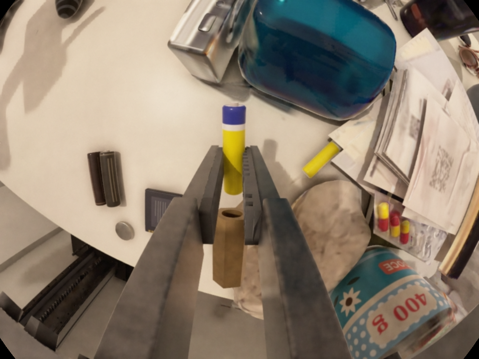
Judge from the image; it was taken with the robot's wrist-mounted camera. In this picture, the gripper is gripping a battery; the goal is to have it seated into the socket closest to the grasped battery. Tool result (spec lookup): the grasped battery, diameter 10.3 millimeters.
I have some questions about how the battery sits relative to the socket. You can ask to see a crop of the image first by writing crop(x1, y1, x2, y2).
crop(160, 80, 310, 230)
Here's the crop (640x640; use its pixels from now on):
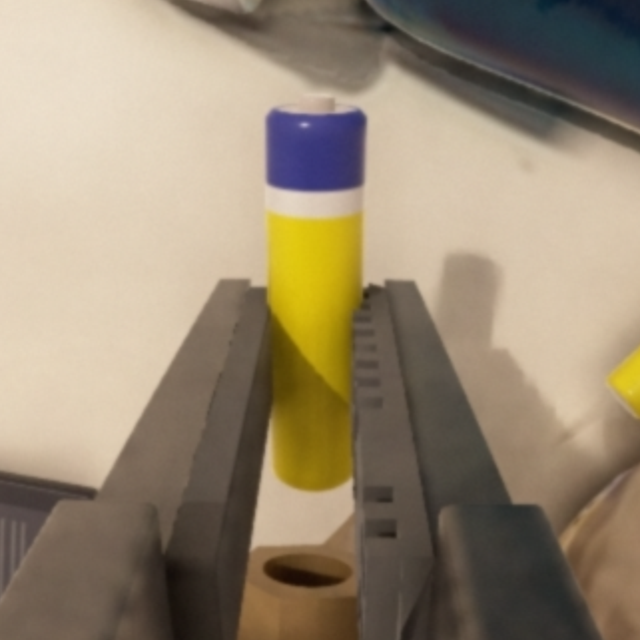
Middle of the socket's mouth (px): [307, 569]
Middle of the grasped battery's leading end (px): [314, 472]
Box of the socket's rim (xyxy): [262, 553, 352, 587]
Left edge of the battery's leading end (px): [271, 472]
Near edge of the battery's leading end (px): [313, 496]
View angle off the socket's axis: 68°
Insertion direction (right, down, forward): [-0.06, 0.98, 0.21]
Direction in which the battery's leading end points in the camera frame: [-0.01, 0.87, 0.49]
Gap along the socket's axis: 12 mm
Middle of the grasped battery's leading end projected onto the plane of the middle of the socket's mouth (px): [309, 563]
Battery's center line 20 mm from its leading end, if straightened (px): [323, 306]

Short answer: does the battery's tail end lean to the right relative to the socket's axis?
No

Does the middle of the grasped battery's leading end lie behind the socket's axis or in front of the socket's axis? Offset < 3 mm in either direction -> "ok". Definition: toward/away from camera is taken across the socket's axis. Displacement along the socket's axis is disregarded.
ok

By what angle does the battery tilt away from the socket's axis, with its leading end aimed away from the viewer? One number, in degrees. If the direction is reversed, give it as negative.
17
